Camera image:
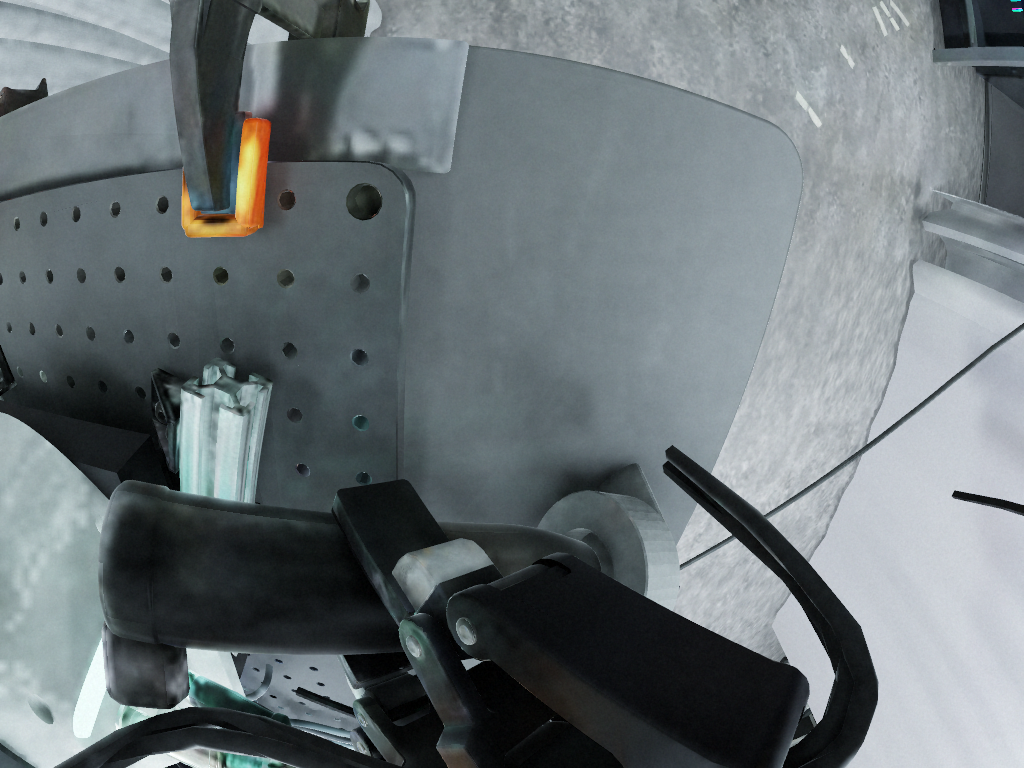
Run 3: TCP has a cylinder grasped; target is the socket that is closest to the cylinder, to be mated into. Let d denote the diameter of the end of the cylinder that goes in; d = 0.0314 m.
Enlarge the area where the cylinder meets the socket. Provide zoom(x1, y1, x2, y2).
zoom(350, 370, 740, 760)
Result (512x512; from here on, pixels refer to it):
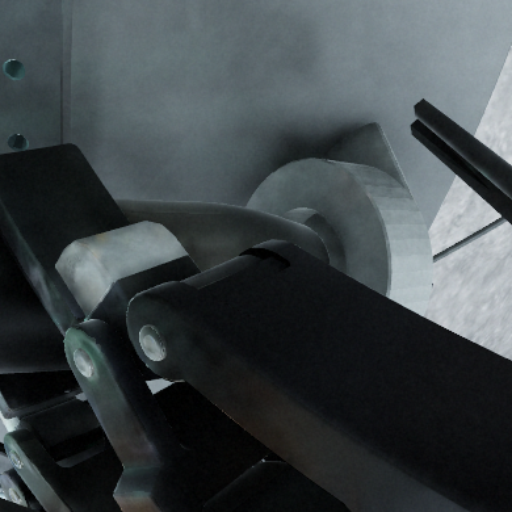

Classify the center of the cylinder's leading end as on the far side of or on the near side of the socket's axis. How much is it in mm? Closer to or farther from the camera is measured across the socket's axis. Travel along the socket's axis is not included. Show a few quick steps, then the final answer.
Leading end at (302, 267), socket at (299, 270)
Gap along the axis ≈ 1.2 mm
Pushed straight in, it lands at (305, 267)
Its miss has a component of 6.1 px to the near side
Scale that way ≈ 2.41 px/mm
Offset = 6.1 / 2.41 = 2.5 mm
=> Near side, 2.5 mm

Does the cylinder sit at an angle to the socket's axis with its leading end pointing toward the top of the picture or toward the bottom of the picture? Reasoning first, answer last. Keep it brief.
Leading end at (302, 267)
50 mm back along its center line: (147, 280)
If it were straight, that would be at (147, 265)
The difference has a component of 14.5 px toward the bottom of the picture
At about 4.13 px/mm, that's 14.5 / 4.13 = 3.5 mm
Its tail end leans asin(3.5 / 50) = 4° that way, so its leading end points toward the top of the picture
=> Up
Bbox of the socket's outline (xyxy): [258, 207, 346, 331]
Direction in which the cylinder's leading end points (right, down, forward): [0.81, 0.19, 0.55]
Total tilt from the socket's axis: 4°
